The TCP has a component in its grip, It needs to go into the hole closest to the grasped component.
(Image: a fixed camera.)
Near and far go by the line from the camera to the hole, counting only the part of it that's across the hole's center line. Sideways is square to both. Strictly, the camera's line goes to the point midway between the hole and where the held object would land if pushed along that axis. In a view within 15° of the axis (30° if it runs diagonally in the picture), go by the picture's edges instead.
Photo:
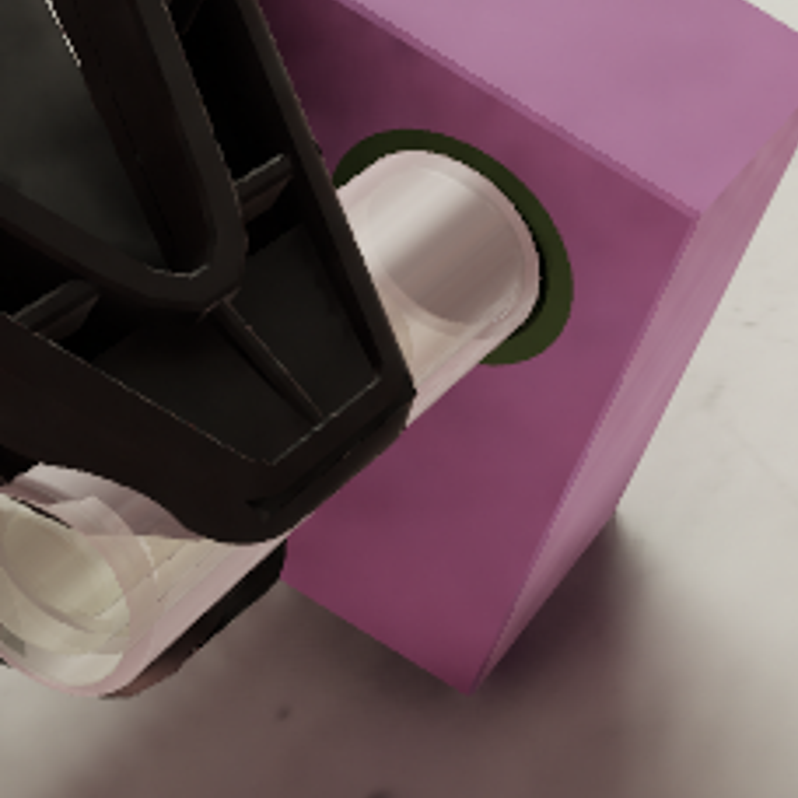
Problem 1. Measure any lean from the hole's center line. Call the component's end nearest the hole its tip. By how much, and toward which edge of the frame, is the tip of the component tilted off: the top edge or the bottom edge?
2° toward the bottom edge

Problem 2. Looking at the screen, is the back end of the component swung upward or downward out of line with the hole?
upward

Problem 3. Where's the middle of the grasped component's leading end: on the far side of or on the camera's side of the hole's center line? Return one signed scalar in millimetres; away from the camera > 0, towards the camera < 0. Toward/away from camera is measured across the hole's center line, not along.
-4.2

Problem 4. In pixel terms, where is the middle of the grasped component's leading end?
[446, 246]

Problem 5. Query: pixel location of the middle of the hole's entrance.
[448, 250]

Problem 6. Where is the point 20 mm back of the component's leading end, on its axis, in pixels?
[247, 409]

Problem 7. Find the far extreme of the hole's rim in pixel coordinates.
[392, 301]

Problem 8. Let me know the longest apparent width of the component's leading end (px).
217

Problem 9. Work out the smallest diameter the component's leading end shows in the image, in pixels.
153

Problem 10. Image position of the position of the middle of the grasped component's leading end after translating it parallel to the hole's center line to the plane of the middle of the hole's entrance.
[474, 220]

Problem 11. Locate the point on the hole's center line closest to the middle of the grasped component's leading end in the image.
[419, 277]

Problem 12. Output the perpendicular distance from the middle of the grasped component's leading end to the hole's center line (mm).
4.2
